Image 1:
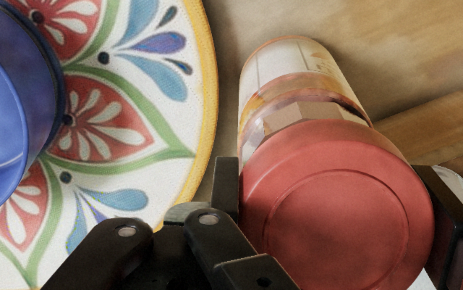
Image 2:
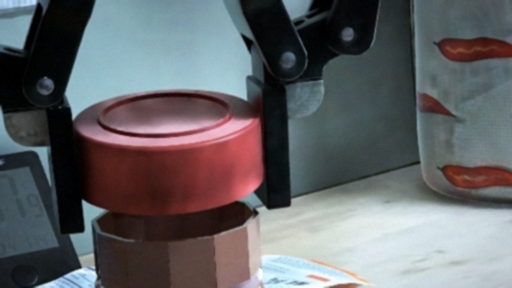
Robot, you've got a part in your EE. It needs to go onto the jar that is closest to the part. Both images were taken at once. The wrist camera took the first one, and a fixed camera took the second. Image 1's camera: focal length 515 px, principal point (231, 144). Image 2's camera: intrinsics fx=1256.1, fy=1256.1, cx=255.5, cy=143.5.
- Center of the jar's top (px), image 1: (315, 188)
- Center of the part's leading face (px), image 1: (323, 207)
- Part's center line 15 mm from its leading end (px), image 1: (332, 229)
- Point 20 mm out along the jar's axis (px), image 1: (325, 220)
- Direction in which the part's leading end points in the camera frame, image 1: [0.00, -0.30, 0.95]
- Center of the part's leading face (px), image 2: (169, 178)
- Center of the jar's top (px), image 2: (175, 216)
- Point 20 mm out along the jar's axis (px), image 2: (170, 151)
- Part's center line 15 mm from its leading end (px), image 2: (166, 130)
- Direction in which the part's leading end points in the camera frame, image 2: [0.03, 0.94, 0.33]
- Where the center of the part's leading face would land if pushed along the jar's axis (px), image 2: (172, 216)
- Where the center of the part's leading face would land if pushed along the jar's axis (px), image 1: (318, 188)

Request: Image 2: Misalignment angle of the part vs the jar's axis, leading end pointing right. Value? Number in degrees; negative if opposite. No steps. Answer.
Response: -1

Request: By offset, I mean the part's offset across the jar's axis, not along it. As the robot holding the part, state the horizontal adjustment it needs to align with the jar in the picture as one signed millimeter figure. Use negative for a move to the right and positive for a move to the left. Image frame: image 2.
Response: -0.9 mm

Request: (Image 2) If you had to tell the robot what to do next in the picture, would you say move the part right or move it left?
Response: I'd say move it right.

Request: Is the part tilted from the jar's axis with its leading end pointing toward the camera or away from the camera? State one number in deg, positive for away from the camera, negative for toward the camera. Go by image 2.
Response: 6

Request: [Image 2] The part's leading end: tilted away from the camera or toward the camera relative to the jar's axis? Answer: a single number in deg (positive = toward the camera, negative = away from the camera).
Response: -6

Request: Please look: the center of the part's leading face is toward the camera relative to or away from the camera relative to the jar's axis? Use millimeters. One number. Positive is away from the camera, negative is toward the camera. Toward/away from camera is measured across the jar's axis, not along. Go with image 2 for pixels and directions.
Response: 0.1
